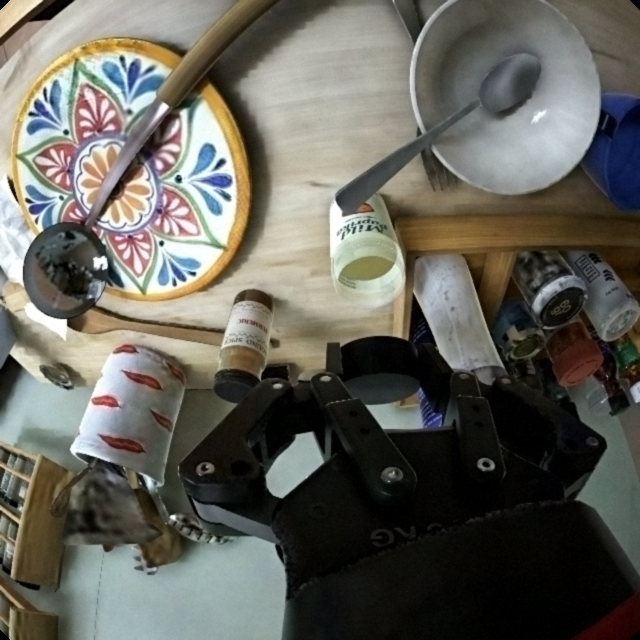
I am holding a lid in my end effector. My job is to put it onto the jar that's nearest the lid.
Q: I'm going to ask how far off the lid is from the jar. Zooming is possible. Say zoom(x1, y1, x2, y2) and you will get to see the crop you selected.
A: zoom(230, 230, 450, 450)
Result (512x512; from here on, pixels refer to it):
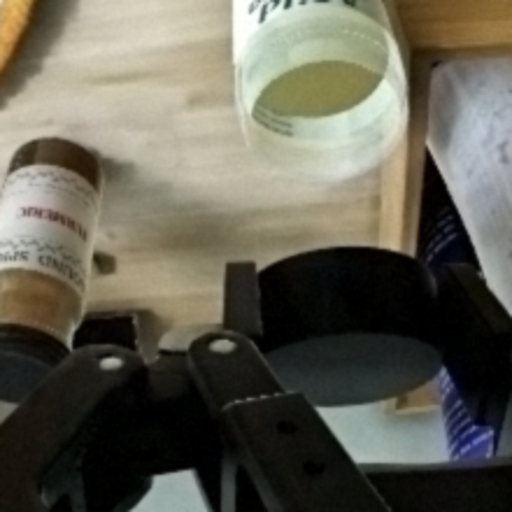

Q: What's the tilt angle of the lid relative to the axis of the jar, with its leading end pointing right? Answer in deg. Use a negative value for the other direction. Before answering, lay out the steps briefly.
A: Leading end at [338, 297]
20 mm back along its center line: [344, 371]
If it were straight, that would be at [346, 366]
The difference has a component of 2.7 px left
At about 4.23 px/mm, that's 2.7 / 4.23 = 0.6 mm
Its rear end leans asin(0.6 / 20) = 2° that way, so its leading end points right
Answer: 2

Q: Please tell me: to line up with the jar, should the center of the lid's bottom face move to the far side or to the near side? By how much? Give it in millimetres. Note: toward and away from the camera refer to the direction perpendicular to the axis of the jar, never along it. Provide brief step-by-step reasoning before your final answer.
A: Leading end at [338, 297], jar at [326, 123]
Gap along the axis ≈ 37.0 mm
Pushed straight on, it lands at [325, 190]
Its miss has a component of 65.8 px to the far side
Scale that way ≈ 2.65 px/mm
Offset = 65.8 / 2.65 = 24.8 mm
Answer: 24.8 mm to the near side

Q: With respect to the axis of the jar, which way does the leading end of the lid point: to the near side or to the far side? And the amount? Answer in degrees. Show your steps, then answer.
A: If it were straight, the lid would be seen about 55° from end-on
It's seen about 63° from end-on
Its rear end leans 63 - 55 = 8° to the far side, so its leading end points to the near side
Answer: 8° to the near side

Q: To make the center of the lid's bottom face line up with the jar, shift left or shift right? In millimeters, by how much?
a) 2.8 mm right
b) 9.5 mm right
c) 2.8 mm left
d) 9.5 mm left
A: a

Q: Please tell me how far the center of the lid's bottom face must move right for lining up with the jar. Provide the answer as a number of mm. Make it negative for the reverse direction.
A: 2.8

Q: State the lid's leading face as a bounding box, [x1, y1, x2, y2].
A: [241, 245, 435, 337]

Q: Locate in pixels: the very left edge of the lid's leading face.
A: [242, 306]

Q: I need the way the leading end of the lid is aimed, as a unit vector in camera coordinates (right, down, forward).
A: [0.02, -0.82, 0.57]

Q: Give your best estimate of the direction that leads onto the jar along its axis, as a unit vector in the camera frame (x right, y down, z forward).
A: [0.02, -0.74, 0.67]

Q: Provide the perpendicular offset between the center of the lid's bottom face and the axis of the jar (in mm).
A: 25.0

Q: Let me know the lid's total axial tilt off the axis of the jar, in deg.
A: 8
